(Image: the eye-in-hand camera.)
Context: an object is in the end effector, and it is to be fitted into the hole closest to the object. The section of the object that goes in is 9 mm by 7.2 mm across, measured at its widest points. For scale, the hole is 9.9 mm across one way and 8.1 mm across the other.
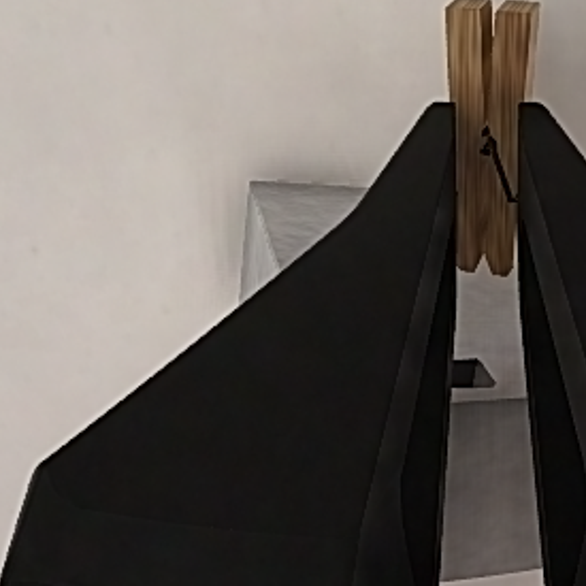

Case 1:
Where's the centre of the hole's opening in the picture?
(455, 374)
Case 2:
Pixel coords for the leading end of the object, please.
(488, 263)
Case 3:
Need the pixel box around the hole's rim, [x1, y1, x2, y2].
[414, 358, 495, 388]
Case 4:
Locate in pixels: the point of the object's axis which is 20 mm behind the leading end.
(491, 128)
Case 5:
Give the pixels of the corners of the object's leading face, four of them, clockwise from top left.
(465, 249), (521, 255), (512, 278), (453, 270)
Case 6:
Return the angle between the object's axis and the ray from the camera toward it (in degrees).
60
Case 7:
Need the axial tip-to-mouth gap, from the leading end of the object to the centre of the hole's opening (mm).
17.4
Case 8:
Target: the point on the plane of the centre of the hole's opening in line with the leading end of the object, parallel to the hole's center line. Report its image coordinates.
(469, 370)
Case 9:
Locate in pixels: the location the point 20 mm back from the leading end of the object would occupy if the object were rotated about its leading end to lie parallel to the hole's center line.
(511, 125)
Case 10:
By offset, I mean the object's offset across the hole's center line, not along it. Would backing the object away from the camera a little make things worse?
Yes
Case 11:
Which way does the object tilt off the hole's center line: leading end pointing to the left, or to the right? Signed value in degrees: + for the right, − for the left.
7
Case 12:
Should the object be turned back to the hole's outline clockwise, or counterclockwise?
counterclockwise
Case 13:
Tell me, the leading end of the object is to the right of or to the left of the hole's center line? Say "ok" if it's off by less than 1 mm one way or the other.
right
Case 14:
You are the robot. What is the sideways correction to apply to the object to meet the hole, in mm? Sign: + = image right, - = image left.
-1.9 mm
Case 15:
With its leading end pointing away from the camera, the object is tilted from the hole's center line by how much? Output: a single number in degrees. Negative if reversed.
7
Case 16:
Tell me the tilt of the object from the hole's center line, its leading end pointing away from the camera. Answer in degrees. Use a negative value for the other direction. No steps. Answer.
7
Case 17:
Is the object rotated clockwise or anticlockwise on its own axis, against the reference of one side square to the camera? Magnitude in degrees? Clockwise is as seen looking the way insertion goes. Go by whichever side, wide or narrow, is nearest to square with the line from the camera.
12° clockwise
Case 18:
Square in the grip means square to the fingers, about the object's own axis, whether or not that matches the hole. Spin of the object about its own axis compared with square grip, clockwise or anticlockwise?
clockwise
